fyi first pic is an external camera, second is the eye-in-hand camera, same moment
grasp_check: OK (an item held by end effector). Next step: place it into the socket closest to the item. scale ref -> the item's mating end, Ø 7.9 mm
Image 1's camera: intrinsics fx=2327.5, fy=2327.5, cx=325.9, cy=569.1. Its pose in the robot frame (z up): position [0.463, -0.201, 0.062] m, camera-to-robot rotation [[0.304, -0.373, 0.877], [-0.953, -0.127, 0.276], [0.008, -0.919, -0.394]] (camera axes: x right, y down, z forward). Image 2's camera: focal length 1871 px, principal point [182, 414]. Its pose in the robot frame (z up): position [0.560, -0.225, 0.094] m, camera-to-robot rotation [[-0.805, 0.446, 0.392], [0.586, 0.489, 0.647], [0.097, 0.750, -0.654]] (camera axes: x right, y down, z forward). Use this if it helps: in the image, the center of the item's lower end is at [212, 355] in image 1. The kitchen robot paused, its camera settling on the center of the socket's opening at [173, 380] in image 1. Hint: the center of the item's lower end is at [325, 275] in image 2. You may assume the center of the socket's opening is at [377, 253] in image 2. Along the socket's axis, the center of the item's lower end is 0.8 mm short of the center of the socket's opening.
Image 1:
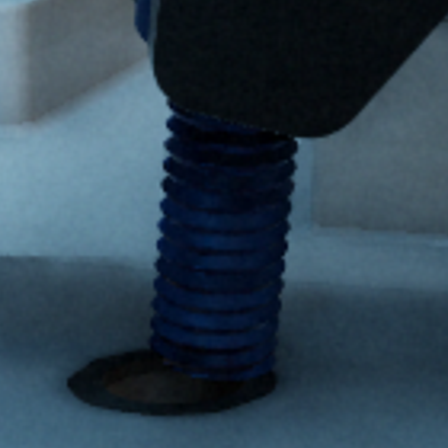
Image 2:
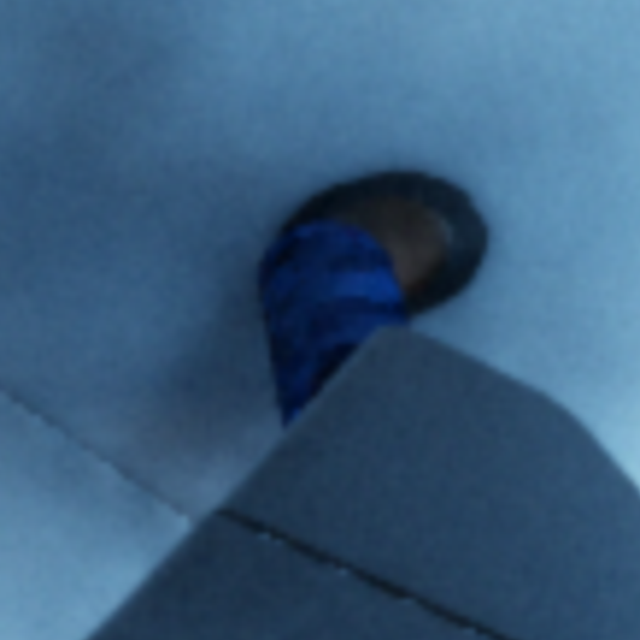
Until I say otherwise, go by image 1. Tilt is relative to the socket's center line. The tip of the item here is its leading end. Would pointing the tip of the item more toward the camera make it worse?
No

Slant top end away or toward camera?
away

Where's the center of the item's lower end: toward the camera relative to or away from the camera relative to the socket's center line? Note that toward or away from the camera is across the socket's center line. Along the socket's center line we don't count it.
away

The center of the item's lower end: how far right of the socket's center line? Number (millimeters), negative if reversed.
2.4

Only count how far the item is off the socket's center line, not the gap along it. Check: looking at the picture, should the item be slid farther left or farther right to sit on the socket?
Farther left

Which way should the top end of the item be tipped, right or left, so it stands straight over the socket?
It should be tipped left.

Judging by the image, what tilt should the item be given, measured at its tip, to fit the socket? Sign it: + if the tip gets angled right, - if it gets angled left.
5°
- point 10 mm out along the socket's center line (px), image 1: [170, 220]
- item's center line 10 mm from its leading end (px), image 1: [226, 202]
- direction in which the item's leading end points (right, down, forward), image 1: [-0.11, 0.87, 0.48]
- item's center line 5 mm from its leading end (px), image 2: [336, 328]
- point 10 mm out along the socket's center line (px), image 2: [407, 380]
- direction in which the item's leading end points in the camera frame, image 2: [-0.07, -0.65, 0.75]
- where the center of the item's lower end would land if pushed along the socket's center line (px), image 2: [323, 264]
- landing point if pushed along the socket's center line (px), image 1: [212, 368]
